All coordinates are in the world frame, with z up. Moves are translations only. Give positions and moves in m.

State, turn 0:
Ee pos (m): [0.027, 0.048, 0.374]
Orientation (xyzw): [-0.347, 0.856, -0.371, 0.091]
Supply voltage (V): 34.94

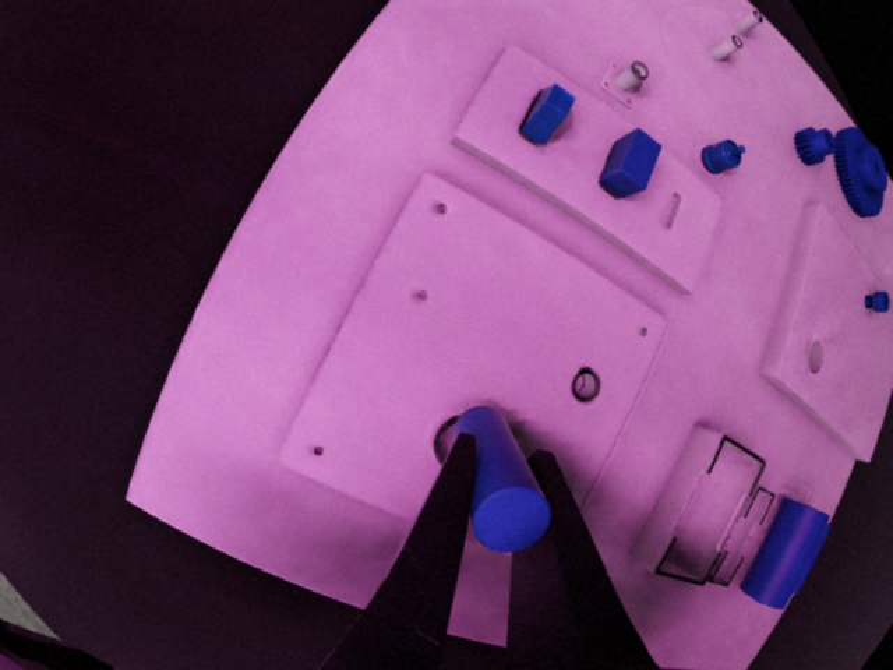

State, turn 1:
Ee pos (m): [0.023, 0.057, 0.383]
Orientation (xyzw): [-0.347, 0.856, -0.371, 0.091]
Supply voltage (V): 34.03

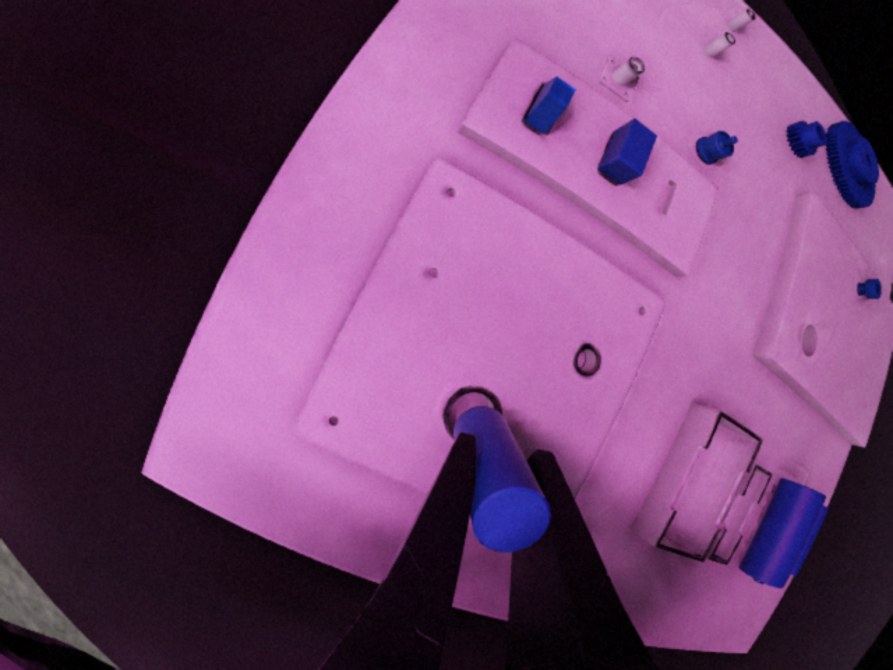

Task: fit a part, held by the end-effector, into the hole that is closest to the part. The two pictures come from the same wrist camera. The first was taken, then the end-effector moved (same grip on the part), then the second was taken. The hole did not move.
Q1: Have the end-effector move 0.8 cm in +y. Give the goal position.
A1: [0.023, 0.065, 0.383]
